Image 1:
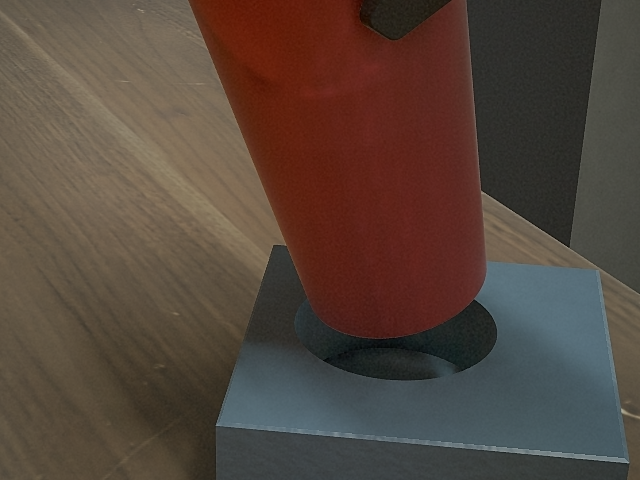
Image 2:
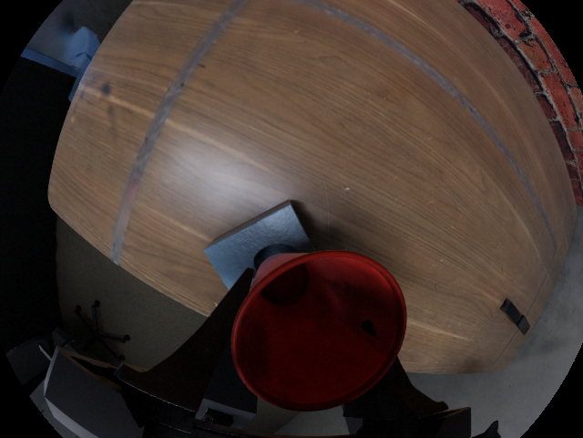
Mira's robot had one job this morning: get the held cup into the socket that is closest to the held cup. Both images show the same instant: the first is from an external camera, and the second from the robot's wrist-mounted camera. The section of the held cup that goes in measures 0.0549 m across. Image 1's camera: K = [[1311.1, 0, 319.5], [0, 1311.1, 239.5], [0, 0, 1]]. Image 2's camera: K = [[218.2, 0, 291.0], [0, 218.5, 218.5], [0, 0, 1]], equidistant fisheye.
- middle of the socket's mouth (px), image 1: (395, 324)
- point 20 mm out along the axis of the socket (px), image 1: (399, 262)
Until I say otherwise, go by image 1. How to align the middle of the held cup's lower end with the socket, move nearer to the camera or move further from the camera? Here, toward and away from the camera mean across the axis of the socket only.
nearer
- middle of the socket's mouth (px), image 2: (279, 270)
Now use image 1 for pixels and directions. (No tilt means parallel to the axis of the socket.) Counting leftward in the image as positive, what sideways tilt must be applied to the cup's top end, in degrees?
-13°
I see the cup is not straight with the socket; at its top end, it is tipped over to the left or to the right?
It is tipped to the left.
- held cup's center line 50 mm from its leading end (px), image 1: (362, 130)
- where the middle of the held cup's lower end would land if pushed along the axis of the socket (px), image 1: (394, 315)
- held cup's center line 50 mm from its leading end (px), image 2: (291, 291)
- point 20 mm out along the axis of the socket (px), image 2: (279, 278)
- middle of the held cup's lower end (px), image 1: (397, 279)
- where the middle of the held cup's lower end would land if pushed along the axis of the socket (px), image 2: (282, 273)
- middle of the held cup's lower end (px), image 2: (282, 278)
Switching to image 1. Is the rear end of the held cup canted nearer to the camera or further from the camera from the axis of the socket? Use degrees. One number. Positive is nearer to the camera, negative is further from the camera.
10
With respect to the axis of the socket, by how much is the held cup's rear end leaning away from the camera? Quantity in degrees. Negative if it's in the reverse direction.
-10
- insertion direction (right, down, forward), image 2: [-0.06, -0.19, 0.98]
